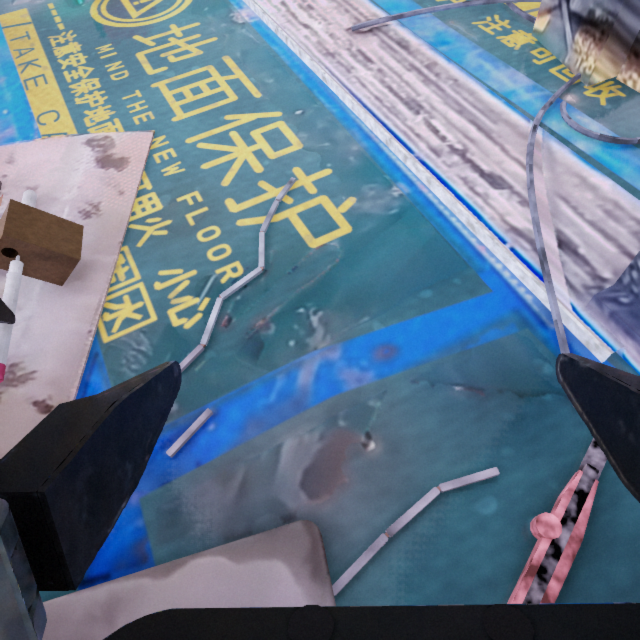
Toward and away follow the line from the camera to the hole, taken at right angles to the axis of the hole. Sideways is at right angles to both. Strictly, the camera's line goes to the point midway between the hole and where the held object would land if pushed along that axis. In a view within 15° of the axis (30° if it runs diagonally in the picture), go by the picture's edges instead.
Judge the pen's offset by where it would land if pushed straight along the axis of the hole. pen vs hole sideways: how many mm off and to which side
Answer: 6 mm, right

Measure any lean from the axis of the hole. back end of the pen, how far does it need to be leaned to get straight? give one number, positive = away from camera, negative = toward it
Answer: -6°
